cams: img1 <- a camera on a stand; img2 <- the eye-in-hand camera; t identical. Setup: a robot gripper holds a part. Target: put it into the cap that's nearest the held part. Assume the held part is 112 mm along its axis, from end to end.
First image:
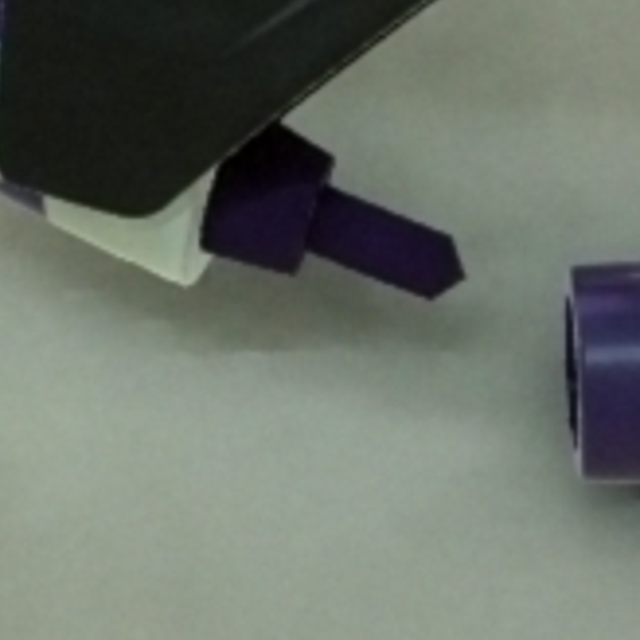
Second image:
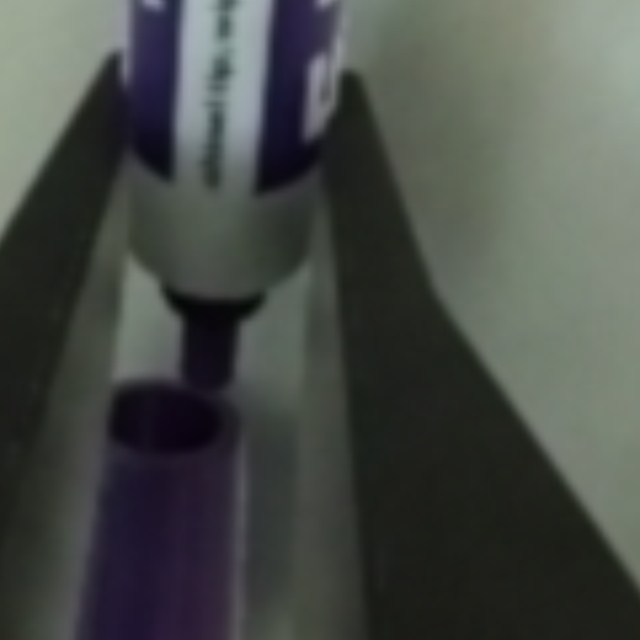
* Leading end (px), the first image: [466, 277]
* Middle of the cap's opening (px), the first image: [571, 373]
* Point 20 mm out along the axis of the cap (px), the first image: [295, 367]
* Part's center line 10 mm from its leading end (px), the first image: [339, 227]
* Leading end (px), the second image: [205, 384]
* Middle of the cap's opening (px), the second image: [161, 419]
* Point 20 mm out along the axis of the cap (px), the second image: [180, 214]
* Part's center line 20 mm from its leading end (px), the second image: [219, 216]
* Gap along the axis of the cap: 7.4 mm
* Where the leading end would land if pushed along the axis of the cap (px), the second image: [198, 460]
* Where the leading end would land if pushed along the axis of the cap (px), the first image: [565, 279]

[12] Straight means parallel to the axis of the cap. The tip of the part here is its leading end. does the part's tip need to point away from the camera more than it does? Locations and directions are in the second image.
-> no

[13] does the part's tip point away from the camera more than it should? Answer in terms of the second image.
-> yes

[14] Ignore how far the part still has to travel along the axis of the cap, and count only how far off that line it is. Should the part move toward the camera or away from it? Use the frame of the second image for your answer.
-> away

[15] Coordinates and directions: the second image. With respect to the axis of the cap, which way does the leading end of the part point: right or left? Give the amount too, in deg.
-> Right, 1°

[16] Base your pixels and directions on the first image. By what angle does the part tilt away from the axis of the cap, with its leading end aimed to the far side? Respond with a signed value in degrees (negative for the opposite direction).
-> +7

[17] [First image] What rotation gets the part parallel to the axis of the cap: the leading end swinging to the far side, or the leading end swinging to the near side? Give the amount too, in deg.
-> Near side, 7°

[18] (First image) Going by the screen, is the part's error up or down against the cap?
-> The error is up on the screen.

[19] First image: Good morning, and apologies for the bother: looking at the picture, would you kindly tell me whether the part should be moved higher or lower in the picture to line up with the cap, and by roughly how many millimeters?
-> Lower, by 6.7 mm
